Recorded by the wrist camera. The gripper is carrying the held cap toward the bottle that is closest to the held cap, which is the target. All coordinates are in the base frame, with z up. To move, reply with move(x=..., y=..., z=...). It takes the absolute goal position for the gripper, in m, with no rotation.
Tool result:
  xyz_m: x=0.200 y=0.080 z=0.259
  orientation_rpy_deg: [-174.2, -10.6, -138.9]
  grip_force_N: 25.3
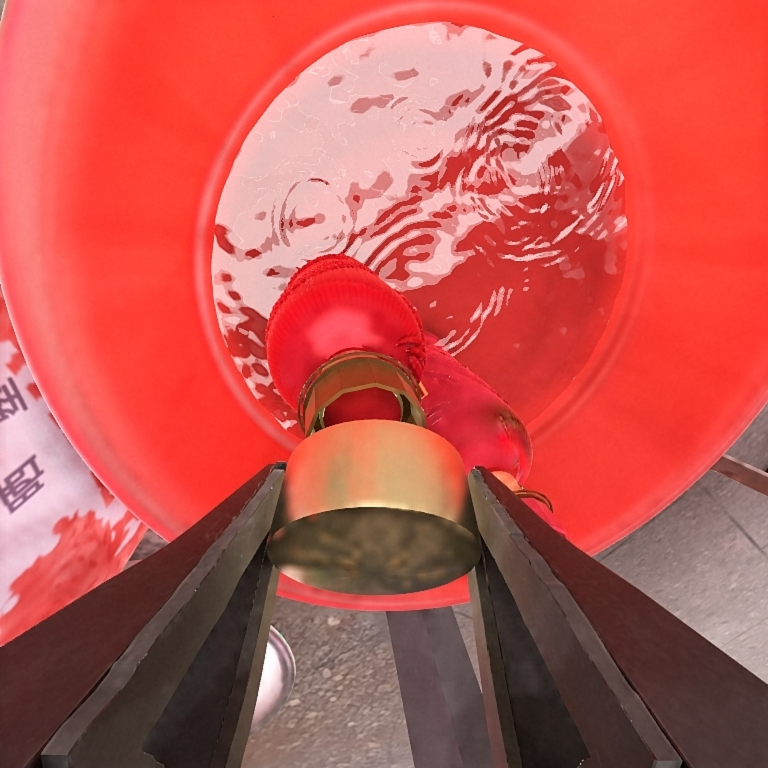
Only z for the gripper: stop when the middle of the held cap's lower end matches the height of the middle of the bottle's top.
move(x=0.200, y=0.080, z=0.234)
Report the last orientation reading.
[-174.2, -10.6, -138.9]
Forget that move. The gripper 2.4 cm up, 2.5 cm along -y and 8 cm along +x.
move(x=0.280, y=0.055, z=0.283)
